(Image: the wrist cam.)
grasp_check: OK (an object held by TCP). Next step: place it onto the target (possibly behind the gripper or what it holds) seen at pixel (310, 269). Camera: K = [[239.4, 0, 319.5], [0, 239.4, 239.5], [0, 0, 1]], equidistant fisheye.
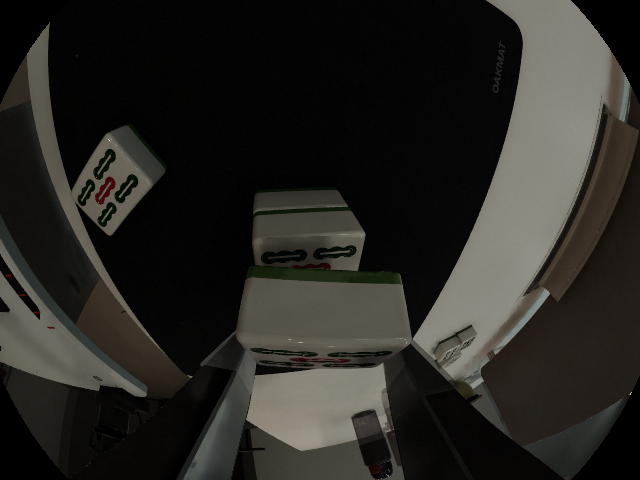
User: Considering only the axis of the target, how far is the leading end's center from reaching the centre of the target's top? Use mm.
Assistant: 20 mm
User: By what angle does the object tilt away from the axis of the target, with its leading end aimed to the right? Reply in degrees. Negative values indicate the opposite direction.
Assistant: 14.1
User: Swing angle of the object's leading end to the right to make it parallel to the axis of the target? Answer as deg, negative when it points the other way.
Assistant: -14.1
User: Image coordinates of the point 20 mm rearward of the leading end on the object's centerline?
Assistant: (321, 354)
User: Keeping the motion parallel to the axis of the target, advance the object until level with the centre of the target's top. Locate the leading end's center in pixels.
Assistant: (310, 256)
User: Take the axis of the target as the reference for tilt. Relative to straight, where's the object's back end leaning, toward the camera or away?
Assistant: It's leaning away from the camera.
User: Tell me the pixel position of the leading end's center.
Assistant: (321, 295)
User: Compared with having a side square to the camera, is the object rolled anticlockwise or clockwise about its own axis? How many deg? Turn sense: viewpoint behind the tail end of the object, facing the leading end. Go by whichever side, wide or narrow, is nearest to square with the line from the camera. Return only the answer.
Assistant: clockwise, 4.8°
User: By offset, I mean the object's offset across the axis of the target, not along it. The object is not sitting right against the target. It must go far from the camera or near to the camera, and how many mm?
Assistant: Far from the camera, by 6 mm.
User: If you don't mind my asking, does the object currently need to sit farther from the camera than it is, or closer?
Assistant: farther
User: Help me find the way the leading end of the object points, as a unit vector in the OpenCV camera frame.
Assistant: [0.01, -0.76, 0.65]
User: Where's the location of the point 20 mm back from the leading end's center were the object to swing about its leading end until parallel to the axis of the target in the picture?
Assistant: (336, 348)
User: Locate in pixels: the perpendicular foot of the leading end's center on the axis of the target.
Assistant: (320, 307)
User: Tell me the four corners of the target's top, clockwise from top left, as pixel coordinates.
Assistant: (253, 239), (368, 233), (353, 290), (260, 299)
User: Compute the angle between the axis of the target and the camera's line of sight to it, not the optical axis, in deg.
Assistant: 44.8°
